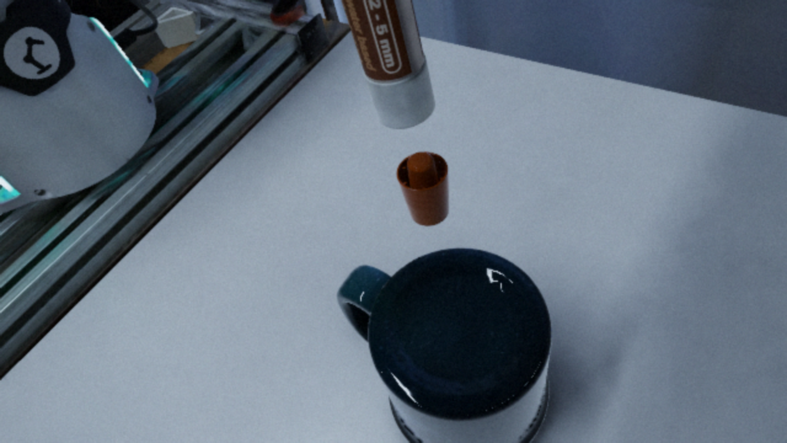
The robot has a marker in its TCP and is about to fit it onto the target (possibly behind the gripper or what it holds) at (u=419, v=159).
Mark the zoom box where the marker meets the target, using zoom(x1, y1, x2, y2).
zoom(310, 0, 520, 210)
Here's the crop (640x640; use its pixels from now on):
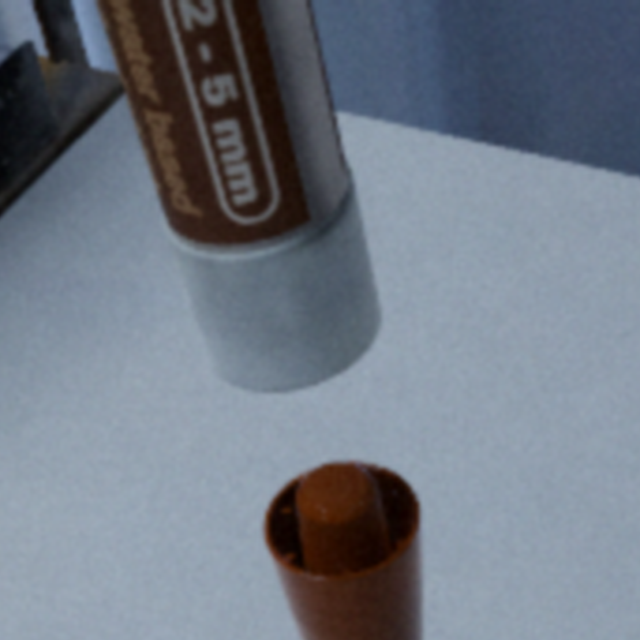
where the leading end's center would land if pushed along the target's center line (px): (324, 494)
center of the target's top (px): (334, 485)
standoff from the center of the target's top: 0.0233 m
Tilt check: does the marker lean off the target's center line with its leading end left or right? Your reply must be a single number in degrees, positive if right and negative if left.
3
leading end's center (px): (293, 333)
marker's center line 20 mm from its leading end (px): (246, 158)
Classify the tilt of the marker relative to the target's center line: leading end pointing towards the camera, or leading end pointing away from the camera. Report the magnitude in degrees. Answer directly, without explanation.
3° towards
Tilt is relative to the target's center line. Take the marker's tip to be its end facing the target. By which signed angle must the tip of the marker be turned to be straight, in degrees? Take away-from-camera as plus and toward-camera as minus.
+3°
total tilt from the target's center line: 4°
